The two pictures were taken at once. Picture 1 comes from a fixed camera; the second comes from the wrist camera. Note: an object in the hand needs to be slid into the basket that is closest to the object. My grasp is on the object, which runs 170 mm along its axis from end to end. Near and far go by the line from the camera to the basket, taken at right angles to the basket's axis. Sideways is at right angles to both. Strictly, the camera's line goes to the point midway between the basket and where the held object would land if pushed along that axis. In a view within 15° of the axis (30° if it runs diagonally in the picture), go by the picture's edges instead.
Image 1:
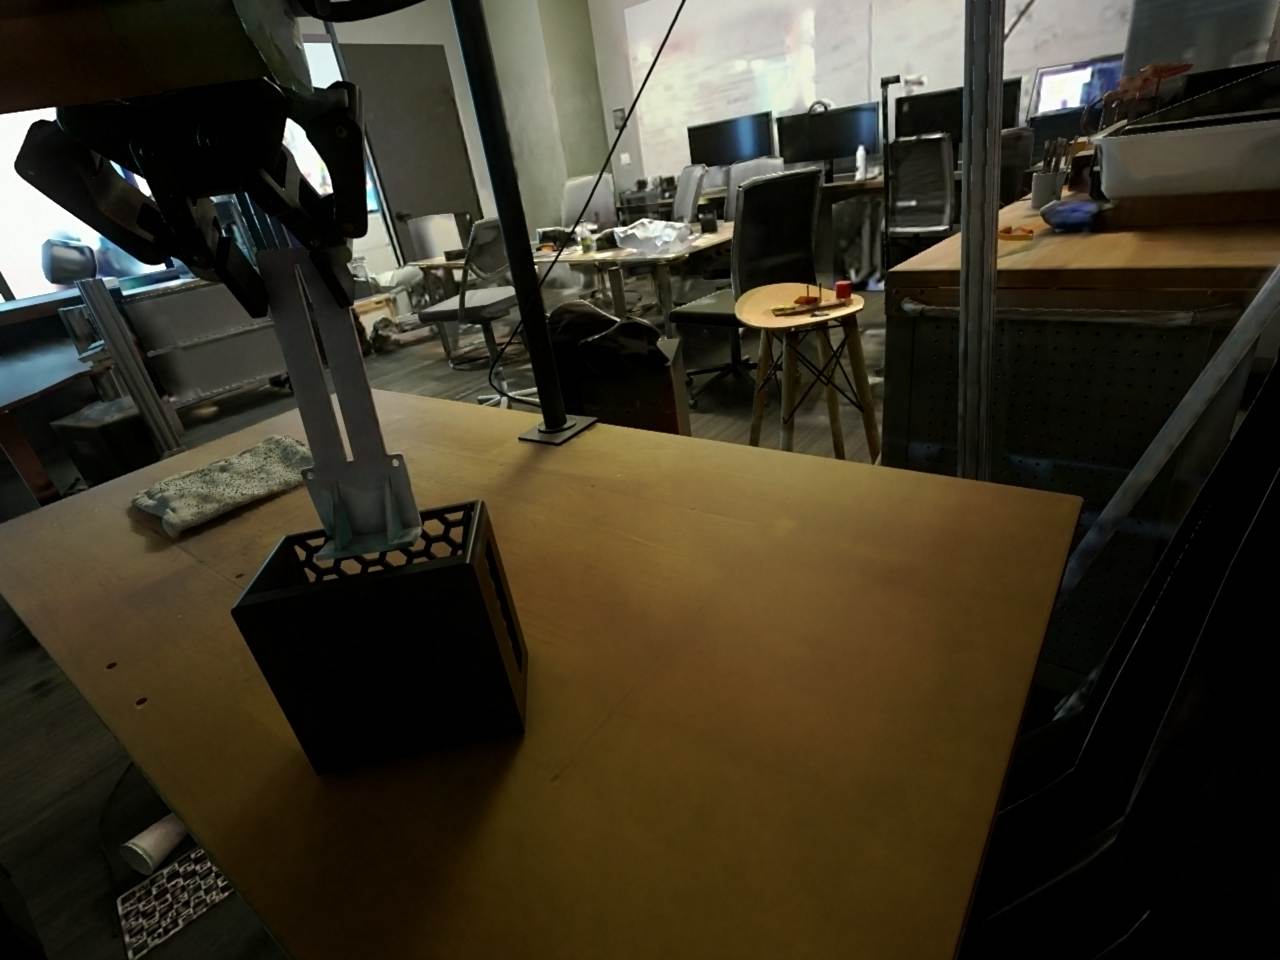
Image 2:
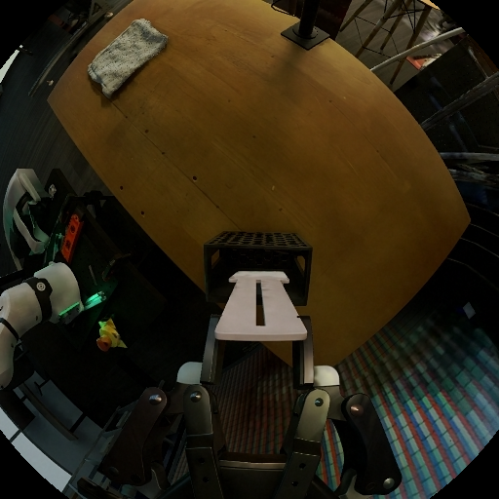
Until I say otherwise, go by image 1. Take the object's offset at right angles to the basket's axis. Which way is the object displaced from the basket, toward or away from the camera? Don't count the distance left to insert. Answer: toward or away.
toward

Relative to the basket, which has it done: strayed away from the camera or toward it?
toward

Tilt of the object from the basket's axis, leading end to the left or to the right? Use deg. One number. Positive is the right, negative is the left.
-6

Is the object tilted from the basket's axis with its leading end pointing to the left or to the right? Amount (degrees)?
left, 6 degrees

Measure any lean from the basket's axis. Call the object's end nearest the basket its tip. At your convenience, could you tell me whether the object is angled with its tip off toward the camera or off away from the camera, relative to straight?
Toward

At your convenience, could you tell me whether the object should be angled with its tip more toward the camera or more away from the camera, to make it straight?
Away
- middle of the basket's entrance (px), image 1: (369, 545)
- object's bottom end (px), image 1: (372, 545)
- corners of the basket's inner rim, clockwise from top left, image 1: (286, 537), (475, 502), (464, 553), (245, 595)
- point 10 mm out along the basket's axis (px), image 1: (364, 531)
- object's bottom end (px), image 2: (260, 282)
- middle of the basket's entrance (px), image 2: (256, 274)
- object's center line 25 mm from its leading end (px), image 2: (261, 287)
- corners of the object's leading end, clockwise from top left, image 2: (238, 270), (283, 271), (282, 294), (238, 293)
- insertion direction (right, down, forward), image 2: [0.08, -0.21, 0.98]
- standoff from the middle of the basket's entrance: 4 mm
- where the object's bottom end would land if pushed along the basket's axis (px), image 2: (260, 281)
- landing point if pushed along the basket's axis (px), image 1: (374, 551)

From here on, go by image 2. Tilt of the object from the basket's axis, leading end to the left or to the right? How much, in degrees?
left, 2 degrees
